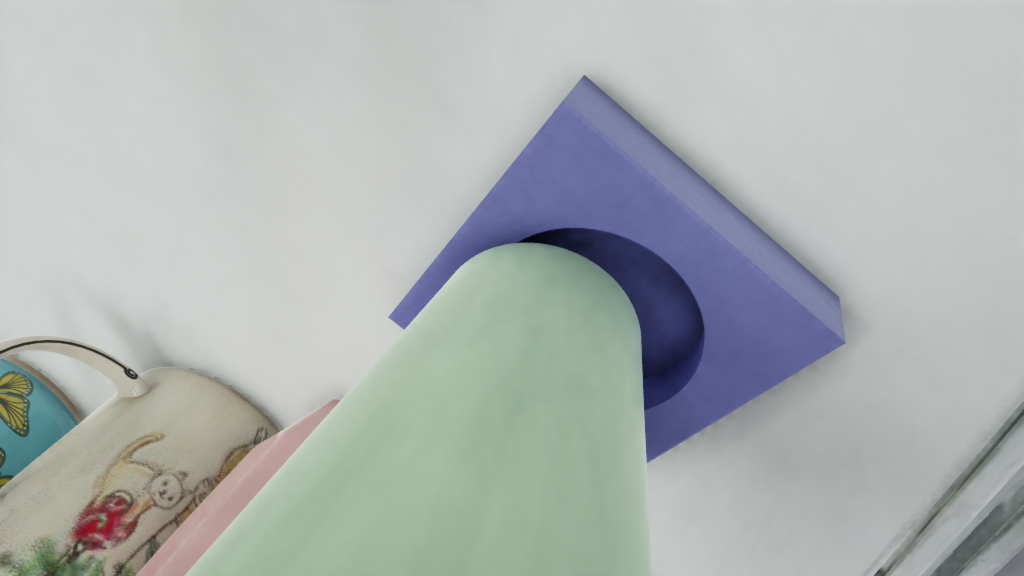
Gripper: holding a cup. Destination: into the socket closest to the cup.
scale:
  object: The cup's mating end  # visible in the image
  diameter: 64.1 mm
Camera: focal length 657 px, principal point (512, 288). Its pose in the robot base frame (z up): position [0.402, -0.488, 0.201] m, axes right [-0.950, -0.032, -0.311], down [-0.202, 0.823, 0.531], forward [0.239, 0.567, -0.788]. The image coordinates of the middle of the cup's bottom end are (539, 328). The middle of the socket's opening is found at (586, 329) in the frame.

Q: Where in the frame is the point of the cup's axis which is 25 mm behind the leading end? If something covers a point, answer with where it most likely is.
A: (519, 381)
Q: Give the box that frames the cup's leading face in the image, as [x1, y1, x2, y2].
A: [445, 240, 640, 403]
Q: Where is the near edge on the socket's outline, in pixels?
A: (628, 238)
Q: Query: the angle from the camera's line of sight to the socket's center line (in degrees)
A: 38 degrees
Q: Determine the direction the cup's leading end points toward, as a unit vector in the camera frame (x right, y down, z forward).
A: [0.25, -0.53, 0.81]
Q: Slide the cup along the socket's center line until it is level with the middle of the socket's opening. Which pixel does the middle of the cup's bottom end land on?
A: (542, 322)
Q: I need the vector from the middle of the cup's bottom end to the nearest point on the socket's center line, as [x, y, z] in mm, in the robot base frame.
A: [-13.8, -1.2, 0.0]
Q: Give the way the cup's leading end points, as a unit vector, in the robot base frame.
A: [0.07, 0.02, -1.00]
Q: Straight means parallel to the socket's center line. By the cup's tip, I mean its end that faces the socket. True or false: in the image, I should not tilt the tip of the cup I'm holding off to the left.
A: True
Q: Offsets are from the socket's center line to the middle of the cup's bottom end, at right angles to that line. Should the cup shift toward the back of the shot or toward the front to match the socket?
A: Toward the front
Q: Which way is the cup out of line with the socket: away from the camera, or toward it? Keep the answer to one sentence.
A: It is out of line away from the camera.
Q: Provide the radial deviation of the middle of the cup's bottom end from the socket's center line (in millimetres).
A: 14 mm
